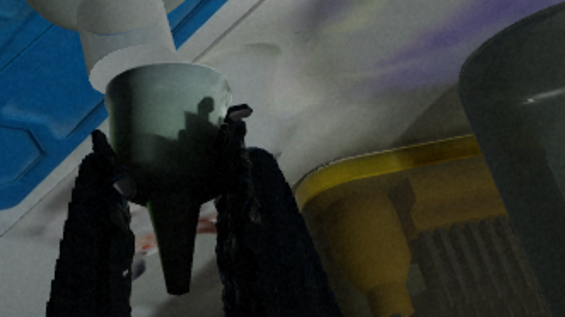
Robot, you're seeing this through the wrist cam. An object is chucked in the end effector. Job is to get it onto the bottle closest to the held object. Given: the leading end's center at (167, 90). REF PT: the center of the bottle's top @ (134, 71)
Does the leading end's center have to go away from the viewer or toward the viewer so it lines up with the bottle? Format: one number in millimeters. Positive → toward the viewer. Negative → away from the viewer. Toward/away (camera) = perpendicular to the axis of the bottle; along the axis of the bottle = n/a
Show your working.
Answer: Leading end at (167, 90), bottle at (134, 71)
Gap along the axis ≈ 3.9 mm
Pushed straight on, it lands at (160, 63)
Its miss has a component of 1.4 px toward the viewer
Scale that way ≈ 4.49 px/mm
Offset = 1.4 / 4.49 = 0.3 mm
=> -0.3
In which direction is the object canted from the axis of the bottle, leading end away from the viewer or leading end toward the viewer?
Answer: Toward
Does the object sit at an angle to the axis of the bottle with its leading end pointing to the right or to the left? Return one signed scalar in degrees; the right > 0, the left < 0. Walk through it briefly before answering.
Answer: Leading end at (167, 90)
20 mm back along its center line: (177, 256)
If it were straight, that would be at (208, 245)
The difference has a component of 33.0 px to the left
At about 9.32 px/mm, that's 33.0 / 9.32 = 3.5 mm
Its back end leans asin(3.5 / 20) = 10° that way, so its leading end points to the right
=> 10
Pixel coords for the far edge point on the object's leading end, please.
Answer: (174, 116)
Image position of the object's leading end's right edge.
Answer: (231, 84)
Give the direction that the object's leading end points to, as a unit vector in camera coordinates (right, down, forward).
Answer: [-0.06, -0.89, 0.45]
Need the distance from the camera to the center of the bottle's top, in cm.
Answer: 12.7 cm
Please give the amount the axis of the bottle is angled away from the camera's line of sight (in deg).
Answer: 58°
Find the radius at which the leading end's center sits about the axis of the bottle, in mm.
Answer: 3.3 mm
